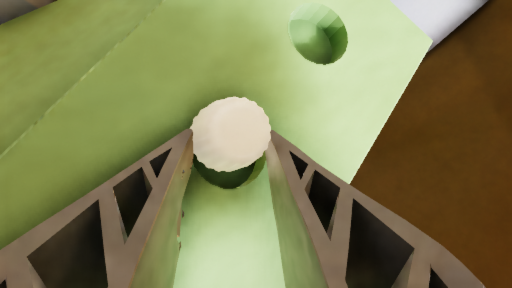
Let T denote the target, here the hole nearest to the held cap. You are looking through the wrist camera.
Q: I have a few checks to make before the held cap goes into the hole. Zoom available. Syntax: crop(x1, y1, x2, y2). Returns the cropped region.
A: crop(130, 70, 290, 230)
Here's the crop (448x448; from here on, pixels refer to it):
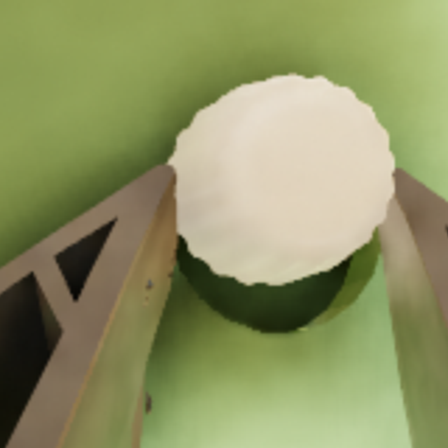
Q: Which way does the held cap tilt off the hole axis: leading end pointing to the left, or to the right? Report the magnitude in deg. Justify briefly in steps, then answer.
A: Leading end at [264, 187]
10 mm back along its center line: [296, 173]
If it were straight, that would be at [295, 157]
The difference has a component of 1.2 px to the right
At about 14.19 px/mm, that's 1.2 / 14.19 = 0.1 mm
Its back end leans asin(0.1 / 10) = 1° that way, so its leading end points to the left
Answer: left, 1 degree
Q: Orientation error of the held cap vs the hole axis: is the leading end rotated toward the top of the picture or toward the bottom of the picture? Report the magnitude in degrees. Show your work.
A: Leading end at [264, 187]
10 mm back along its center line: [296, 173]
If it were straight, that would be at [295, 157]
The difference has a component of 16.0 px toward the bottom of the picture
At about 14.18 px/mm, that's 16.0 / 14.18 = 1.1 mm
Its back end leans asin(1.1 / 10) = 6° that way, so its leading end points toward the top of the picture
Answer: up, 6 degrees
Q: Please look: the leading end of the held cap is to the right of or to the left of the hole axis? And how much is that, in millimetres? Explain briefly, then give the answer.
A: Leading end at [264, 187], hole at [279, 222]
Gap along the axis ≈ 1.2 mm
Pushed straight in, it lands at [261, 190]
Its miss has a component of 19.2 px to the left
Scale that way ≈ 12.3 px/mm
Offset = 19.2 / 12.3 = 1.6 mm
Answer: left, 1.6 mm
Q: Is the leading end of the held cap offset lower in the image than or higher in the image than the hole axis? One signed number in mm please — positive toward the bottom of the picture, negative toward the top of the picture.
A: -2.6
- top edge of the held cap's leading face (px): [268, 89]
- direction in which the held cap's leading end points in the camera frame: [-0.31, 0.07, 0.95]
